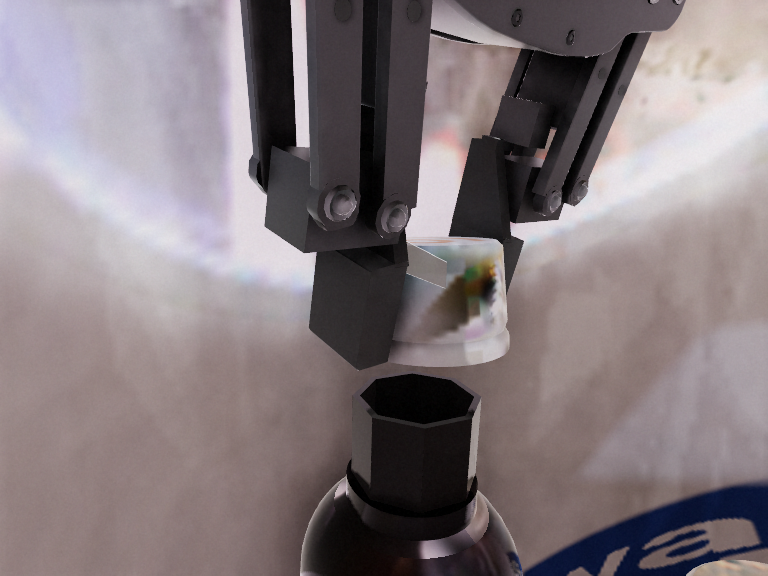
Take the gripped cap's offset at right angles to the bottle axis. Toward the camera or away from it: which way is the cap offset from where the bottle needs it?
Away
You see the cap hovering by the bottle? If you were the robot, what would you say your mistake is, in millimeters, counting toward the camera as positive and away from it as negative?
-2.6 mm
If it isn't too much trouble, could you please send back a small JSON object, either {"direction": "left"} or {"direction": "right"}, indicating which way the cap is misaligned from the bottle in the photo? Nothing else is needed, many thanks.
{"direction": "right"}
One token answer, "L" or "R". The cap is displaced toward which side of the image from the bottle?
R
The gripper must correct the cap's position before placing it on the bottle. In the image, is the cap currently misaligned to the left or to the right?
To the right
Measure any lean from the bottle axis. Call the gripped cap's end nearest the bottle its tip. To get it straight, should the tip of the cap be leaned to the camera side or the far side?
Lean it 3° to the far side.
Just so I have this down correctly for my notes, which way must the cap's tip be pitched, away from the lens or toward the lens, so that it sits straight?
Away
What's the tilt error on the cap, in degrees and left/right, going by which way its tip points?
3° right
